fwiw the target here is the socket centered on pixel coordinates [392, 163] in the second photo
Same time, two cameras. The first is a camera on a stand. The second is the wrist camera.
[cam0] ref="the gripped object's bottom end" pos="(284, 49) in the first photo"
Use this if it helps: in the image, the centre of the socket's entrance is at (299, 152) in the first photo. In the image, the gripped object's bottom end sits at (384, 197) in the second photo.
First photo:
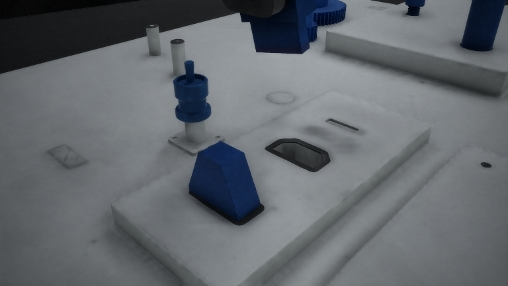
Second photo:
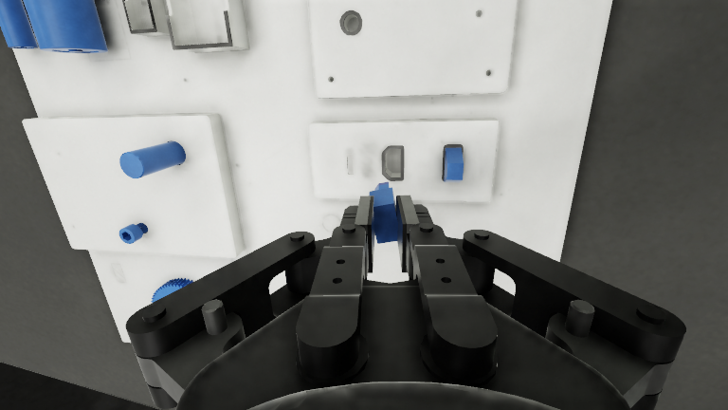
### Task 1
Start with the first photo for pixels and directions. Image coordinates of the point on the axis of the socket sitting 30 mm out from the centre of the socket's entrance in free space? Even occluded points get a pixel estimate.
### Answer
(304, 73)
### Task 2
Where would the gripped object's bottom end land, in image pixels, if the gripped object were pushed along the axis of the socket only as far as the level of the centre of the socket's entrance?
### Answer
(281, 140)
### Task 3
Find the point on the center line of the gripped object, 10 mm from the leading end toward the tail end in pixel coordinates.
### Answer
(279, 19)
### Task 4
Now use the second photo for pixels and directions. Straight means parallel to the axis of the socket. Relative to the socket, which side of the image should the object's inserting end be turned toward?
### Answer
Right
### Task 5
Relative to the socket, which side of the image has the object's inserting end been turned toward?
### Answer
Left
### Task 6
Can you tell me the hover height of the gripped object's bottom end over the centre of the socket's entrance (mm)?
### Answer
35.2
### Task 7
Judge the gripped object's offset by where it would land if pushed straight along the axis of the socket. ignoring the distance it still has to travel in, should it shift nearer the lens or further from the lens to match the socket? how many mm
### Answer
nearer the lens, 10.6 mm
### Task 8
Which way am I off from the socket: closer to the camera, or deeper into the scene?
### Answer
Deeper into the scene.
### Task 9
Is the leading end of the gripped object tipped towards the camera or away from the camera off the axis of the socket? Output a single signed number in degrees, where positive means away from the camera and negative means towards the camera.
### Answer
-6.0
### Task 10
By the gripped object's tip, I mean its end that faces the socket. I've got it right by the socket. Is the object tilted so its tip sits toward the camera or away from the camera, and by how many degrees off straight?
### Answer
Tip toward the camera, 6.0°
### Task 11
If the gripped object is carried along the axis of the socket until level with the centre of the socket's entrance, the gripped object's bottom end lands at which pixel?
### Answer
(389, 179)
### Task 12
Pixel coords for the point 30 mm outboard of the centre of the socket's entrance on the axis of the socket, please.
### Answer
(388, 176)
